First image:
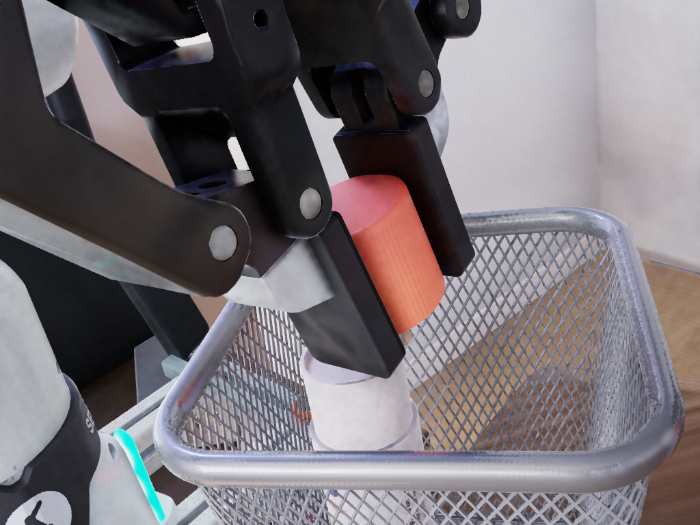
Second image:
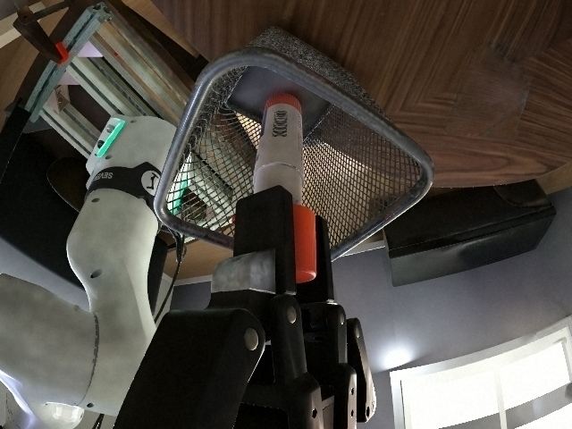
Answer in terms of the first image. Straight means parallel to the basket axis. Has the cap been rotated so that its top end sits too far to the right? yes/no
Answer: no
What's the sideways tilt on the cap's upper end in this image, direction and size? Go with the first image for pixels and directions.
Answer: Left, 12°
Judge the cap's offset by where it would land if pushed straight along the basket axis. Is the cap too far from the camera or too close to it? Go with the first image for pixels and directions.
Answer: Too close to the camera, by 2 mm.
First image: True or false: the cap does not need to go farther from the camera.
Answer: False
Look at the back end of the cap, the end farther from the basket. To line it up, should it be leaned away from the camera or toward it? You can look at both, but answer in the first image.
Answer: Away
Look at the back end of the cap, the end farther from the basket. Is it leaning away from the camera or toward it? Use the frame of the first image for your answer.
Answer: Toward it
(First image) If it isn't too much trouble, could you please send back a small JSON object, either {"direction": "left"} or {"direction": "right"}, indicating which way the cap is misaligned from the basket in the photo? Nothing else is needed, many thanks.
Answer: {"direction": "left"}
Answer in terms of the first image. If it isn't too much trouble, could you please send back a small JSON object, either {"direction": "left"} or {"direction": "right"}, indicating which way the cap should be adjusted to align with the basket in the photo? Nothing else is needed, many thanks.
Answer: {"direction": "right"}
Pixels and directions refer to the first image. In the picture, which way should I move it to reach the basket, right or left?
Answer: right
